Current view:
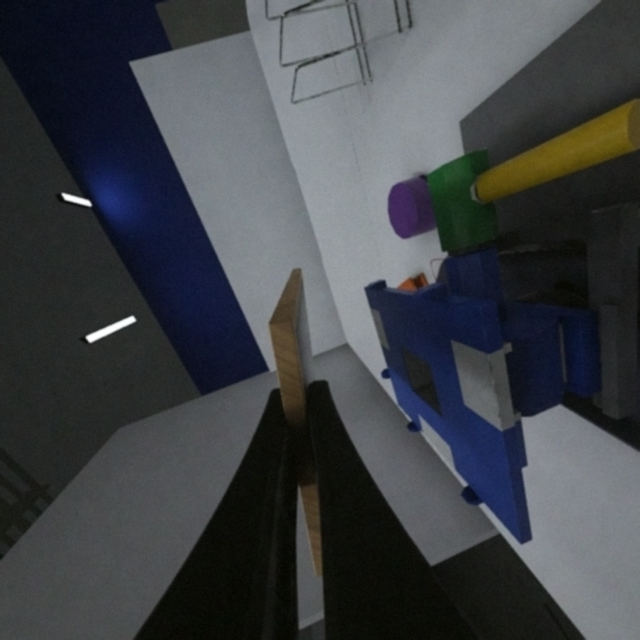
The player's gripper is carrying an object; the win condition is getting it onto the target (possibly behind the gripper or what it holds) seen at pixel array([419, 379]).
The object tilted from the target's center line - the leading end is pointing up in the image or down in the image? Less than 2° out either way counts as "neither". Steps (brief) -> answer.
Leading end at x=312, y=381
10 mm back along its center line: x=294, y=383
If it were straight, that would be at x=294, y=387
The difference has a component of 4.6 px up in the image
At about 1.87 px/mm, that's 4.6 / 1.87 = 2.5 mm
Its back end leans asin(2.5 / 10) = 14° that way, so its leading end points down in the image
So: down
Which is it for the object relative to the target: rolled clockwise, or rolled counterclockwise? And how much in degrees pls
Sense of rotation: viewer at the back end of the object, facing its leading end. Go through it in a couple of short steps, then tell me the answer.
Across its leading end, its midline runs from x=298, y=281 to x=322, y=455
Matched to the target, that would run from x=299, y=280 to x=322, y=464
So it's rolled about 7° clockwise
So: clockwise, 7°
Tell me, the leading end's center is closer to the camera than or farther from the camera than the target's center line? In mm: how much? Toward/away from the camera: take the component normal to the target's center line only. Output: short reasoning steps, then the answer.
Leading end at x=312, y=381, target at x=419, y=379
Gap along the axis ≈ 60.4 mm
Pushed straight on, it lands at x=411, y=341
Its miss has a component of 10.2 px closer to the camera
Scale that way ≈ 0.65 px/mm
Offset = 10.2 / 0.65 = 15.7 mm
So: closer, 15.7 mm
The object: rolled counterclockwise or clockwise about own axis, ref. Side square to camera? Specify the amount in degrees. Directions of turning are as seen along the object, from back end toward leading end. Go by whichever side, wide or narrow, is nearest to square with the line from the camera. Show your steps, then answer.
Across its leading end, its midline runs from x=298, y=281 to x=322, y=455
Square to the camera, that would run from x=302, y=288 to x=324, y=496
So it's rolled about 34° clockwise
So: clockwise, 34°
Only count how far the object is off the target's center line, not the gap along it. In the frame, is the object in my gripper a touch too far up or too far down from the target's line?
up
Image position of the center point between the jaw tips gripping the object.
x=302, y=402
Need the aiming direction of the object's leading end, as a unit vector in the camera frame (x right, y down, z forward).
[0.99, -0.11, 0.02]
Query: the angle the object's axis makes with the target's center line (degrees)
14°
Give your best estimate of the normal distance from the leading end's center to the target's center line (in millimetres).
26.3 mm
